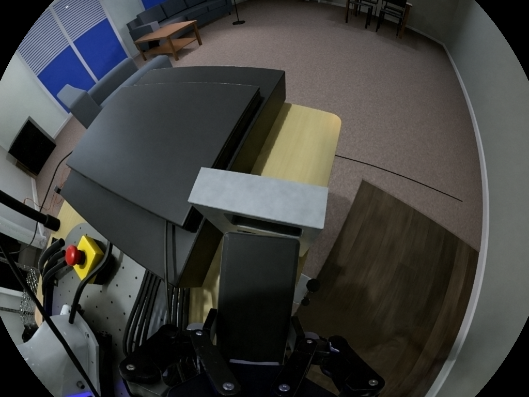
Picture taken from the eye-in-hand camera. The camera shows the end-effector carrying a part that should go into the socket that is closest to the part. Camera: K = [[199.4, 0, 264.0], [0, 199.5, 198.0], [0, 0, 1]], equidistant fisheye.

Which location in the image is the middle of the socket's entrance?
(263, 226)
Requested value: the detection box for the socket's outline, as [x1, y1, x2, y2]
[221, 212, 304, 239]
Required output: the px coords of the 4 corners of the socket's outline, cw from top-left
(221, 212), (304, 228), (300, 239), (232, 224)
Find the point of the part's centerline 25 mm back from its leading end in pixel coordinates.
(259, 262)
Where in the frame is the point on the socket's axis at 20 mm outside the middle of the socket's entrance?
(258, 248)
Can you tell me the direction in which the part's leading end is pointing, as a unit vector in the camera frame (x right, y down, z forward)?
[0.10, -0.98, 0.16]
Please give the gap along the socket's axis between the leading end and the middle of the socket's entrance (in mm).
7
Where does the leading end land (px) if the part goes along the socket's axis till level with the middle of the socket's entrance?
(263, 227)
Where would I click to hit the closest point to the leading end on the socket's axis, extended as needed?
(261, 233)
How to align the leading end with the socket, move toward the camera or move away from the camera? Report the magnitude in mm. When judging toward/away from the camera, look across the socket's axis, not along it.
Can't tell exactly from this view: probably between 17 mm toward and 1 mm toward. A closer look or another angle would help.
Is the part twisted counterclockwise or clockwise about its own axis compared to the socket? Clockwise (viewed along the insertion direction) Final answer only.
Clockwise
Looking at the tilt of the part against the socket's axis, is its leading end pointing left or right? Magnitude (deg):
8 deg left
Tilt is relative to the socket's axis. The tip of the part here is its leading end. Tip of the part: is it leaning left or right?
Left.
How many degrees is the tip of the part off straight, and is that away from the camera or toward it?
13°, toward the camera
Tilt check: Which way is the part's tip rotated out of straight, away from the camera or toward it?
The tip is rotated 13° toward the camera.
